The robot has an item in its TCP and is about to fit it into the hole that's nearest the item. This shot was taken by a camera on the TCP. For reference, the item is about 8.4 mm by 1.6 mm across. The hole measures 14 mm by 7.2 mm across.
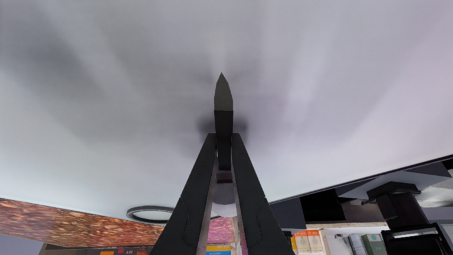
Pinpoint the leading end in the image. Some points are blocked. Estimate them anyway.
(225, 169)
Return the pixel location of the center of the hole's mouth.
(225, 178)
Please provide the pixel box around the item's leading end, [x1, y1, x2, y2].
[218, 168, 231, 170]
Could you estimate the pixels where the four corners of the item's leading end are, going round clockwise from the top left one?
(218, 168), (231, 168), (231, 170), (218, 170)
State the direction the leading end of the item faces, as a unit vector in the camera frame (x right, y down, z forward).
[0.00, 0.59, 0.81]
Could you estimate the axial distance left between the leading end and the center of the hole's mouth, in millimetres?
3.8 mm
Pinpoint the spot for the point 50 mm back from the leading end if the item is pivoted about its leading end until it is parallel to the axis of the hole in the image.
(217, 123)
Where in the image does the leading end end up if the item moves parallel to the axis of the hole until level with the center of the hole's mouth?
(225, 172)
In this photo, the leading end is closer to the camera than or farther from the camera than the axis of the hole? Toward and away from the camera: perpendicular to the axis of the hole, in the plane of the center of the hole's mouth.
farther
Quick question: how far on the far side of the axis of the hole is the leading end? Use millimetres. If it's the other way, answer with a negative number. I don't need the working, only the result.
4.3
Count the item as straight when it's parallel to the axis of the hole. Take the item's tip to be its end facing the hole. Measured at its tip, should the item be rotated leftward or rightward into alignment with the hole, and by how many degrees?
Rightward, 3.6°
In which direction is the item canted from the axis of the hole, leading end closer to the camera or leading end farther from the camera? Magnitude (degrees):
farther, 1.3 degrees
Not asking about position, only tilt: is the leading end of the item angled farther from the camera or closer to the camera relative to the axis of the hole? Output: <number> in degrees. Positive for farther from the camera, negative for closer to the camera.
1.3
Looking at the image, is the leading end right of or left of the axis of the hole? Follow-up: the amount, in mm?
right, 0.7 mm
